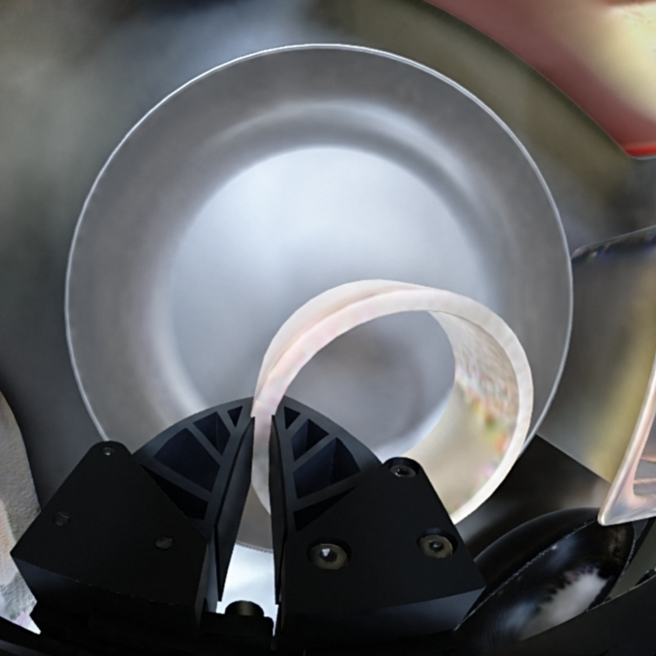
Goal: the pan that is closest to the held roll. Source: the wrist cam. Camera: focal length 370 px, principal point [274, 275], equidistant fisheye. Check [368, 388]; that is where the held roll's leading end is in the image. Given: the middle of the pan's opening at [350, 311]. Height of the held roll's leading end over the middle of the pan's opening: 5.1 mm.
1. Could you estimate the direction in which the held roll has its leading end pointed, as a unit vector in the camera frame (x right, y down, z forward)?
[0.00, -0.03, 1.00]
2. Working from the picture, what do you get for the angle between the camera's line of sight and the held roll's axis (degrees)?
24 deg
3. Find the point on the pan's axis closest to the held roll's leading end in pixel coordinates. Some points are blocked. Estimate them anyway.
[353, 312]
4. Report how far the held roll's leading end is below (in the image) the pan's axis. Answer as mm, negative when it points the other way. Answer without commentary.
31
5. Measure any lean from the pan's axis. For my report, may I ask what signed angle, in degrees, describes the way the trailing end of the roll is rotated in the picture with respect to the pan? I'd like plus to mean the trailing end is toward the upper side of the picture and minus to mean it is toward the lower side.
-3°
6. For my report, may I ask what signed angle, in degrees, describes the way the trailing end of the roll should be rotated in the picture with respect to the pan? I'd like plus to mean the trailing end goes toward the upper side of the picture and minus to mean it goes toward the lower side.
+3°
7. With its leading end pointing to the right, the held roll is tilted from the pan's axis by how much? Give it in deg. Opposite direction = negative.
1
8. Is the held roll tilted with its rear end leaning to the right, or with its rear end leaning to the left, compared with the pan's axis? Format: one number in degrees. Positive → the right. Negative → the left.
-1
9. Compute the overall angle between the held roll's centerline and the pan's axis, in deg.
3 deg
